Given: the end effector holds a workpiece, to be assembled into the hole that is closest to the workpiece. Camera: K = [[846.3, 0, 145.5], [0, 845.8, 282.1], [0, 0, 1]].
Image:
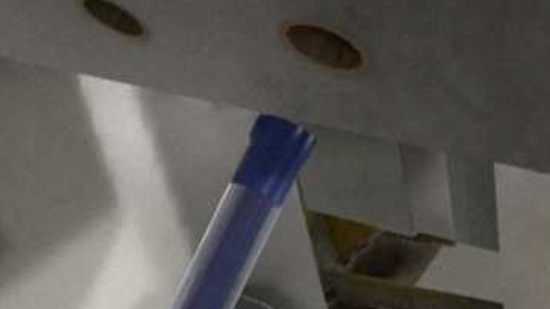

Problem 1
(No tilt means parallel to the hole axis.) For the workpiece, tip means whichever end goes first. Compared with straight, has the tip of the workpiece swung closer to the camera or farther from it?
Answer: closer
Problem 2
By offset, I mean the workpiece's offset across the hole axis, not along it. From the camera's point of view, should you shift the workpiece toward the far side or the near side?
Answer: The near side
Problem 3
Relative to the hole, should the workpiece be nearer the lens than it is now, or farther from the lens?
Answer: Nearer
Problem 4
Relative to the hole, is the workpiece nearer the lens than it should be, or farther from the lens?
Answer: Farther
